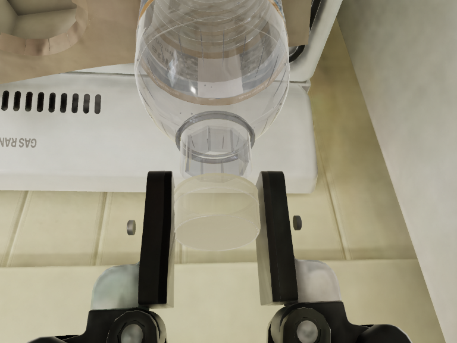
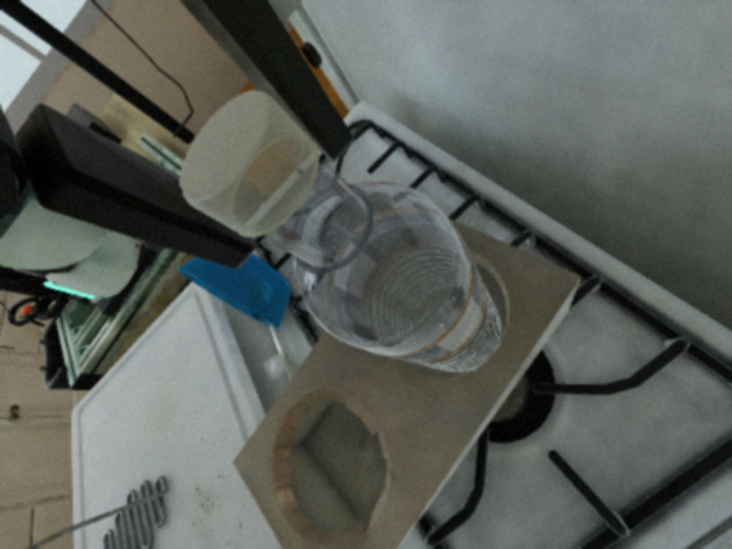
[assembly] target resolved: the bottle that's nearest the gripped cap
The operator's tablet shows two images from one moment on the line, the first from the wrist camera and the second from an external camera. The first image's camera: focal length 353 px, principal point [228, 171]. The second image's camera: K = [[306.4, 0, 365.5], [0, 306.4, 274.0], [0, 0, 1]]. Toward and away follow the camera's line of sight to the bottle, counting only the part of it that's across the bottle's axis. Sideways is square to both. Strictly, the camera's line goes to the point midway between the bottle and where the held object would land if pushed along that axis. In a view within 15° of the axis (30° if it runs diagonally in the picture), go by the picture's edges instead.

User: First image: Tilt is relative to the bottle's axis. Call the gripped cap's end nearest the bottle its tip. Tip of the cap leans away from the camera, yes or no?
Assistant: Yes
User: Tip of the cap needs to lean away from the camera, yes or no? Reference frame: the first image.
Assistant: No
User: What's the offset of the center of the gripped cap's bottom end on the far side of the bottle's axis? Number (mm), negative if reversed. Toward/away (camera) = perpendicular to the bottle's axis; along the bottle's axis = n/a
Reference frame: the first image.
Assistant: -1
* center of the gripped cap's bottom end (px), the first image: [215, 196]
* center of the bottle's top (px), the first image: [216, 167]
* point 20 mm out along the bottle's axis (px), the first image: [218, 221]
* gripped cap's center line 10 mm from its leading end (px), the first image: [216, 225]
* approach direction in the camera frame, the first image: [-0.05, -0.85, 0.53]
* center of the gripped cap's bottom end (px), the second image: [270, 183]
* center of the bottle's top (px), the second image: [305, 208]
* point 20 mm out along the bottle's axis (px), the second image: [245, 160]
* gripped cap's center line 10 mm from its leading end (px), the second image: [234, 154]
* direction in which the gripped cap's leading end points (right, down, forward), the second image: [0.48, 0.34, 0.81]
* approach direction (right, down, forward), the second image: [0.45, 0.31, 0.83]
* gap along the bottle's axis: 12 mm
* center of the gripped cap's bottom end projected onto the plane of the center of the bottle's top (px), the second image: [302, 208]
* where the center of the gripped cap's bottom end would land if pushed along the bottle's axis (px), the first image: [214, 166]
